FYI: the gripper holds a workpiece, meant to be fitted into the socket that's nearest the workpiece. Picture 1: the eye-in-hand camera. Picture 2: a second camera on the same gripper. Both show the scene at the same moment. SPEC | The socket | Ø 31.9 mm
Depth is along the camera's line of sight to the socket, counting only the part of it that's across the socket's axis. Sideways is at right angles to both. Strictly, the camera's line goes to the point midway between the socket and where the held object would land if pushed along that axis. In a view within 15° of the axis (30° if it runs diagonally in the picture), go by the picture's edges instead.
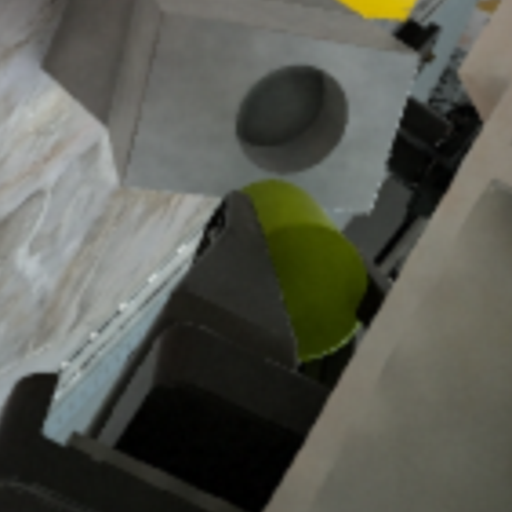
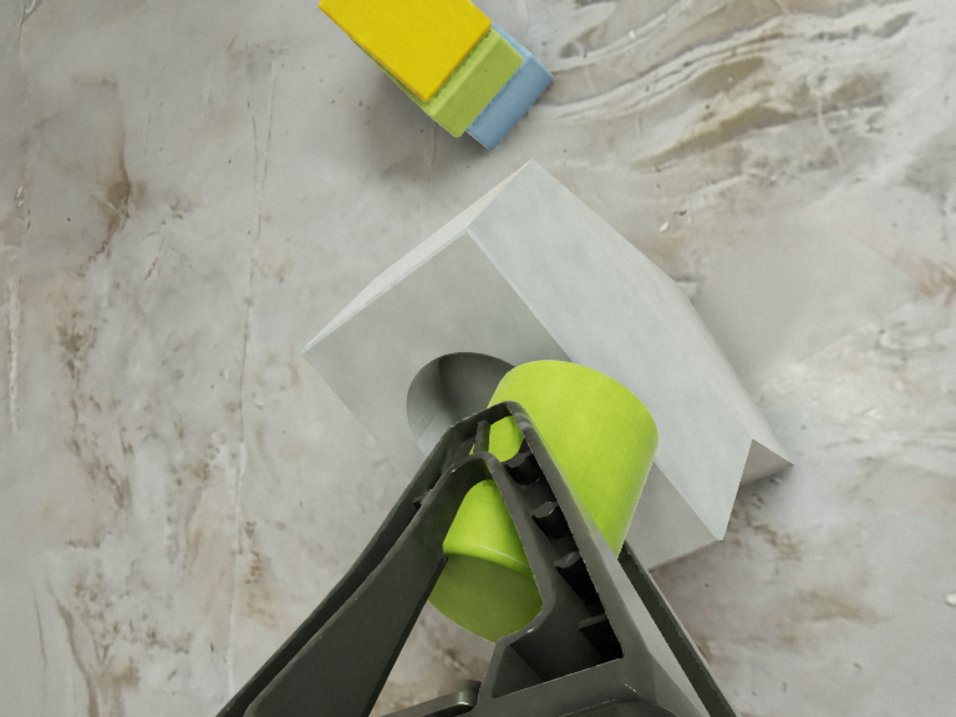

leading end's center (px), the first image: (271, 233)
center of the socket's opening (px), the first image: (292, 120)
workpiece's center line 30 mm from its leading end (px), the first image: (295, 278)
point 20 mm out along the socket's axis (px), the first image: (321, 156)
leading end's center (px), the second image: (578, 415)
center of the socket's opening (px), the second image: (482, 425)
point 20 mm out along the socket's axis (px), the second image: (441, 486)
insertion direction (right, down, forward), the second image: [0.36, -0.49, 0.80]
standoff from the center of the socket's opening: 12 mm
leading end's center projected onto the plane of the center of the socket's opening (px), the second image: (598, 378)
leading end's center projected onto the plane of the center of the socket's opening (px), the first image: (256, 207)
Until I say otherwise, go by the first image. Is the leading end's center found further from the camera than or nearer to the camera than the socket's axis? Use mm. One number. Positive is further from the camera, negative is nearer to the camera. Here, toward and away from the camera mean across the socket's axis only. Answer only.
16
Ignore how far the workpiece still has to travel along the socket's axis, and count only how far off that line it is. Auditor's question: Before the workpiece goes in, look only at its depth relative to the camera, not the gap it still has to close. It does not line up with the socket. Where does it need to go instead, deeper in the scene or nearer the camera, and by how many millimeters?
Nearer the camera, 16 mm
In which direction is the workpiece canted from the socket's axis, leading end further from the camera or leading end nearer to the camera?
further
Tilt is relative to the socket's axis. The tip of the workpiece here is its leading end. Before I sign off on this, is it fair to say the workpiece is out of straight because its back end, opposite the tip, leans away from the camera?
No
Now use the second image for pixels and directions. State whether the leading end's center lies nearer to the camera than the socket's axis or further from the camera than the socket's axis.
nearer
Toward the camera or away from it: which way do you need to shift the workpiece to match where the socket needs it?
Away
